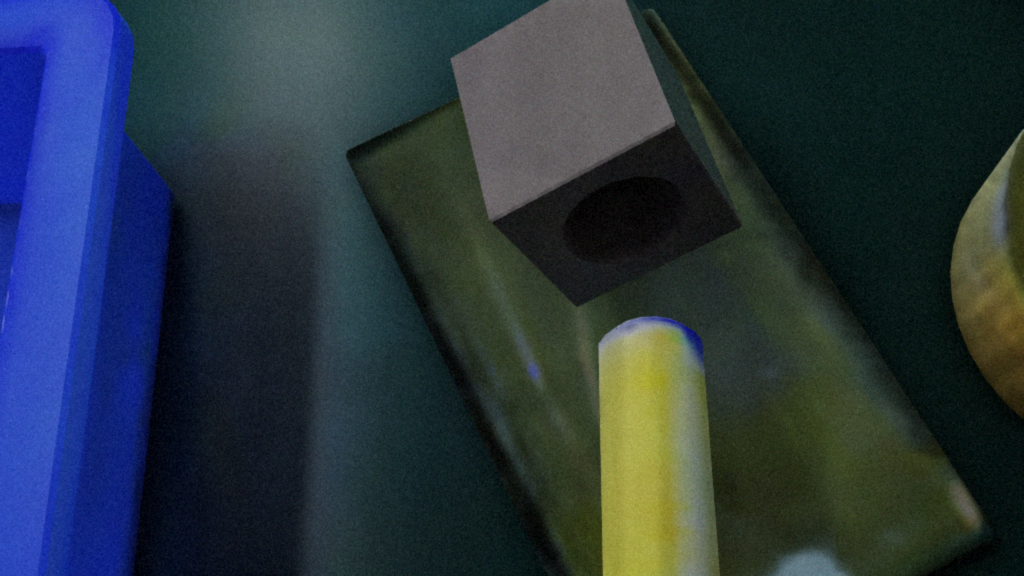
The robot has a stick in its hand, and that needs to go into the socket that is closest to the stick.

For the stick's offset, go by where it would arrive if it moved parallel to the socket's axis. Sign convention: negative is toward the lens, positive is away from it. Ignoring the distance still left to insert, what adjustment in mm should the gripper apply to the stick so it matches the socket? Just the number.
-14.0

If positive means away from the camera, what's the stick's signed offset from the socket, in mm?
+14.0 mm

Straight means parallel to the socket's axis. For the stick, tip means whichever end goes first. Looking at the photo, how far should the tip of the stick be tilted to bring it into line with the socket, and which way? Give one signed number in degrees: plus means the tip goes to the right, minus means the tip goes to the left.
-13.8°

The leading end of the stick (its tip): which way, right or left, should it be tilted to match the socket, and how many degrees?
Left, 13.8°

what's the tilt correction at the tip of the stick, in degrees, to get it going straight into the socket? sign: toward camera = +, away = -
-3.2°
